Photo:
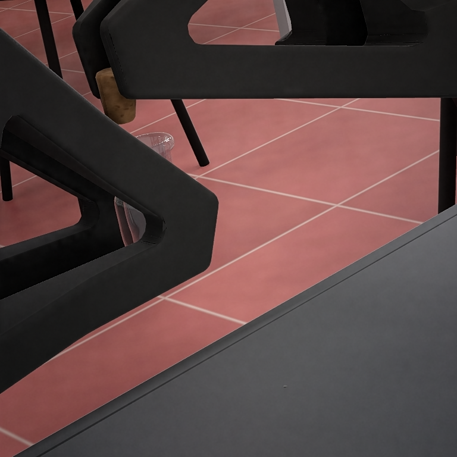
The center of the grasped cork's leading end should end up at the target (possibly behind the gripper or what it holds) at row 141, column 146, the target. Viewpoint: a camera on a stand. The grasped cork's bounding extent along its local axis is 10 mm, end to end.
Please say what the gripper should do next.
Tilt the grasped cork's upper end 10° left, pivoting on its lower end. Move the grasped cork 3.8 mm right and 3.9 mm to the far side. Then guide it straight in.
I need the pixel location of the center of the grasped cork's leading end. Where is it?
(120, 122)
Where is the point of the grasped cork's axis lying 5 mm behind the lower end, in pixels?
(118, 95)
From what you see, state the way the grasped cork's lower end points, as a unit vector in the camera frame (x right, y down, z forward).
[0.04, 0.94, 0.34]
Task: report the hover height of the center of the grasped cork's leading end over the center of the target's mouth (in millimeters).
5.9 mm
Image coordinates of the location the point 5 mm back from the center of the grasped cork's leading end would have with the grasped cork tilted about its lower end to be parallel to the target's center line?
(114, 96)
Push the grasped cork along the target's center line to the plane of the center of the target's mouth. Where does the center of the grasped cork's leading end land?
(128, 151)
